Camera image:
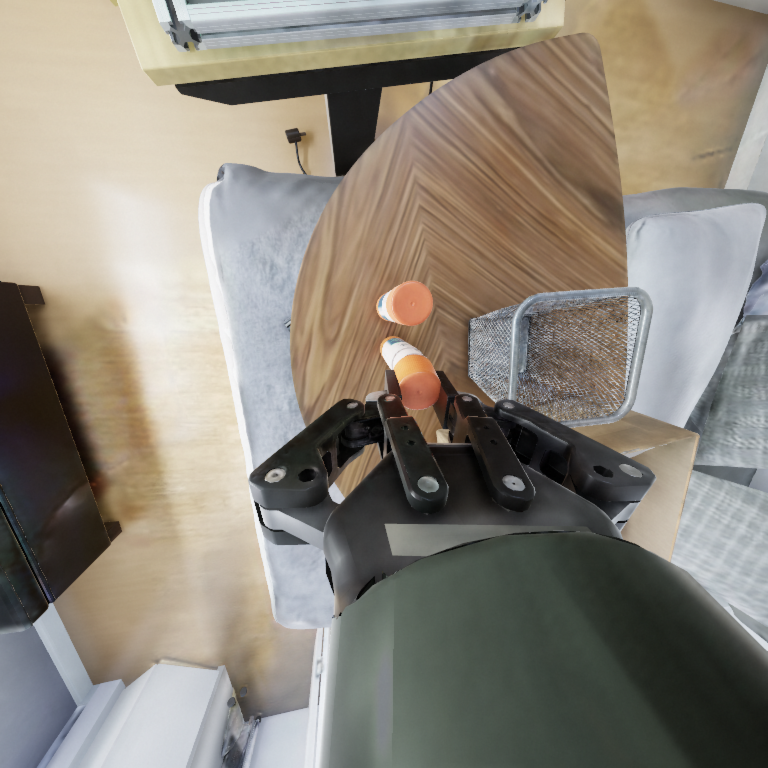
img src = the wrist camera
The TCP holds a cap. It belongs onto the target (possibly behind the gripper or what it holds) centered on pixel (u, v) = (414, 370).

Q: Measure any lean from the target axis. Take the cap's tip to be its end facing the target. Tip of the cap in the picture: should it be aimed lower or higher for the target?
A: lower

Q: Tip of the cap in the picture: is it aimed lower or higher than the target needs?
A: higher

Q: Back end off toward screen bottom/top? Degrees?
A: Toward screen bottom, 14°

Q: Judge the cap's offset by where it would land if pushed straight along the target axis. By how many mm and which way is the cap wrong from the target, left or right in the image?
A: 2.2 mm left

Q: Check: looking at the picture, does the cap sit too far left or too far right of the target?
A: Too far left

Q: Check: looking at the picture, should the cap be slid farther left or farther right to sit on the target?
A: Farther right

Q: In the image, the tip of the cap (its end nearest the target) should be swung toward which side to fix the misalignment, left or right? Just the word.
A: left
